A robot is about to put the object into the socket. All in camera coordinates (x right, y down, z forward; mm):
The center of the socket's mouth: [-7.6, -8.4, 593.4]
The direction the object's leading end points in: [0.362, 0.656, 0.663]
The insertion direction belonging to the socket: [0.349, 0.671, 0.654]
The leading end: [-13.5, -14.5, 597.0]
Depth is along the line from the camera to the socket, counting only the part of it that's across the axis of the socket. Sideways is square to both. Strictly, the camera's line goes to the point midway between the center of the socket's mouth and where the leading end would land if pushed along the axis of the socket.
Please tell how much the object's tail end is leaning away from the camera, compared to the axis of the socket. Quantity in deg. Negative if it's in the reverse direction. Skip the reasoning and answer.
-1
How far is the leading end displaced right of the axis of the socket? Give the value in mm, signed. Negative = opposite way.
-2.4
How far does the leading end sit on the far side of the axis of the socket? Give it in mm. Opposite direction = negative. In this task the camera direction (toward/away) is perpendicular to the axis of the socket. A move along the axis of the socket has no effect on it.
8.1
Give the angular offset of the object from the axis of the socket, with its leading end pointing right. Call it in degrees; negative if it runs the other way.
1
